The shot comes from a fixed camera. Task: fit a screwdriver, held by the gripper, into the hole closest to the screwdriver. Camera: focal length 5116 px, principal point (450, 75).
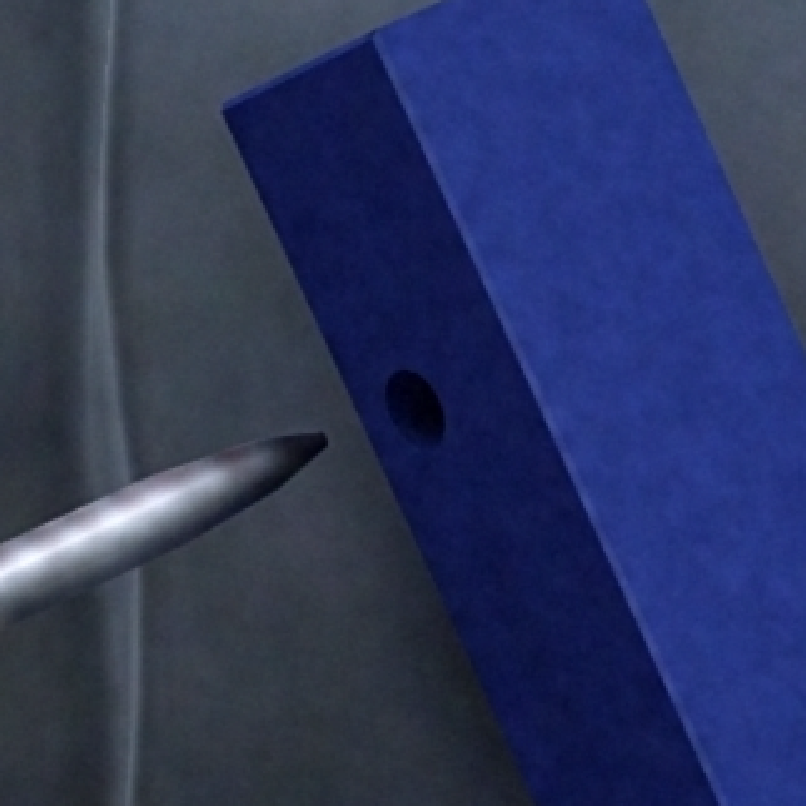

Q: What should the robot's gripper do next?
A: Shift the screwdriver 1 mm down in the image and 1 mm away from the camera. Then slide it straight in.
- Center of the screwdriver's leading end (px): (321, 439)
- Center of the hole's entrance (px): (415, 409)
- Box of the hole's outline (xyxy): [385, 369, 444, 449]
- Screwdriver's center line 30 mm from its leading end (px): (21, 579)
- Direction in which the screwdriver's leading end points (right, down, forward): [0.72, -0.30, 0.63]

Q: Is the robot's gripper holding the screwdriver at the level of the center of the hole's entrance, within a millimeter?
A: No
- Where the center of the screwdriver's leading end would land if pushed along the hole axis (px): (416, 392)
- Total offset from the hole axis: 2 mm
